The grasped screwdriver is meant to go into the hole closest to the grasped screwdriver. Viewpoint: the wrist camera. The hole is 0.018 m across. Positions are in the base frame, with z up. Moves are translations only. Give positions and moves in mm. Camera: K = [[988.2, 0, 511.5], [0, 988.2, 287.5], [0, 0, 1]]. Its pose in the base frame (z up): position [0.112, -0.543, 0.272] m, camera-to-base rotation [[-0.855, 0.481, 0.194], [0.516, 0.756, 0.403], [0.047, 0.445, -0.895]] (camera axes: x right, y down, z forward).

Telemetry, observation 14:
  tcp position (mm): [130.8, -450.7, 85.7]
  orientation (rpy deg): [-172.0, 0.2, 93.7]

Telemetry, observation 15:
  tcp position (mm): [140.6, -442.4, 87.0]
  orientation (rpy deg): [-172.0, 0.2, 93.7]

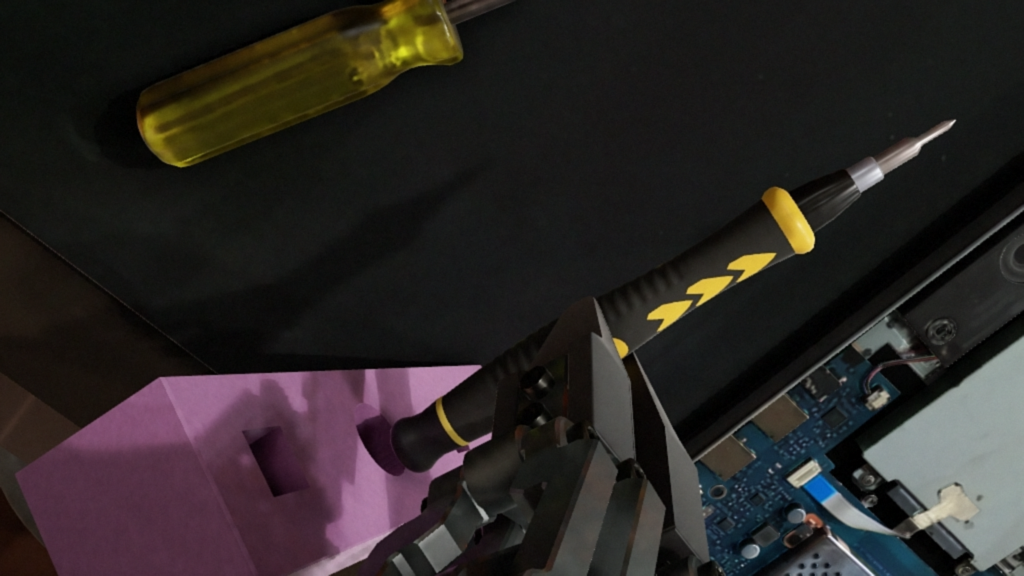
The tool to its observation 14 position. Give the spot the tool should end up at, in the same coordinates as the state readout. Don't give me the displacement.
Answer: [130.8, -450.7, 85.7]
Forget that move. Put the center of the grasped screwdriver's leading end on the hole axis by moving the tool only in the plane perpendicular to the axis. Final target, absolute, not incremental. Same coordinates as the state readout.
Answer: [140.9, -448.8, 88.6]
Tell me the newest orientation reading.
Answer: [-172.0, 0.2, 93.7]
